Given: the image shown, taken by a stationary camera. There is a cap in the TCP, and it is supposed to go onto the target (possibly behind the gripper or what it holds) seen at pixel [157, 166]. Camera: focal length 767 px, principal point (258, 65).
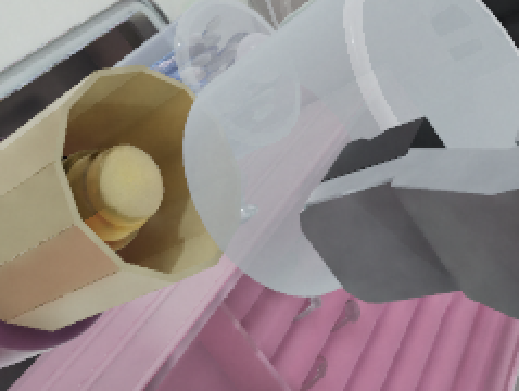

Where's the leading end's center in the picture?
(284, 175)
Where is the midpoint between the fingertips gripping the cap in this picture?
(401, 111)
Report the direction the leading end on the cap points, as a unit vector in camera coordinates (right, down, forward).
[-0.60, 0.45, 0.66]
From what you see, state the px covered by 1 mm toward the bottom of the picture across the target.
5.3
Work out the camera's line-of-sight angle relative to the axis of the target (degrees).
41.5
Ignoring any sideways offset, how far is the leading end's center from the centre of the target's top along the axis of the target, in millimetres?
8 mm
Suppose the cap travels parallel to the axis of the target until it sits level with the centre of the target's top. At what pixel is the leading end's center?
(257, 188)
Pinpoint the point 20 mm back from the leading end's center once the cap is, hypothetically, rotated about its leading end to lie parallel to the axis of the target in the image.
(358, 141)
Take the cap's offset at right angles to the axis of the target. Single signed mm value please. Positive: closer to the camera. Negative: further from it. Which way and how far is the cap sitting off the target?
-22
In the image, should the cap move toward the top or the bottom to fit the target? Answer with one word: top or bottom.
top
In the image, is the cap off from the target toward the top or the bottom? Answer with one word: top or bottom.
bottom
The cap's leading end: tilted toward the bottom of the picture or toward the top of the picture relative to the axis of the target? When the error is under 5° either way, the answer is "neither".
neither
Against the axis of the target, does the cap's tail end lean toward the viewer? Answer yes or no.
yes
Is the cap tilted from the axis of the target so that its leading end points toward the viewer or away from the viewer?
away
